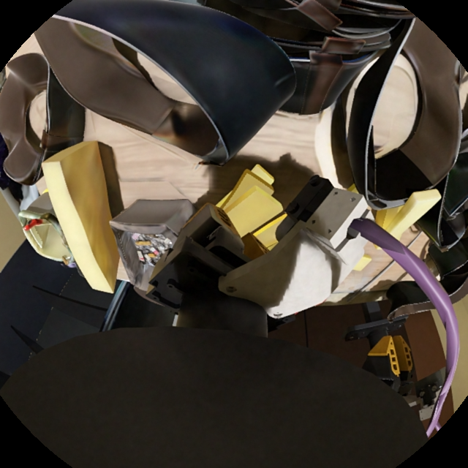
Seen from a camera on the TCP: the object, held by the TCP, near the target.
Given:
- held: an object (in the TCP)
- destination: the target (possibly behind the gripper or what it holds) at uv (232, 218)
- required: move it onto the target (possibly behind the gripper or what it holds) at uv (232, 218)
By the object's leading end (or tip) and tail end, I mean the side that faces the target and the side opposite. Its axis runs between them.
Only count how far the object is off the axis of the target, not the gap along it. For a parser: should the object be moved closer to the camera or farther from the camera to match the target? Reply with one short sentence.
It should be moved closer to the camera.
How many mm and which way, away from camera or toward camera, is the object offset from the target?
2.8 mm away from the camera.
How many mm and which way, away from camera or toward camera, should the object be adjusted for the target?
2.8 mm toward the camera.
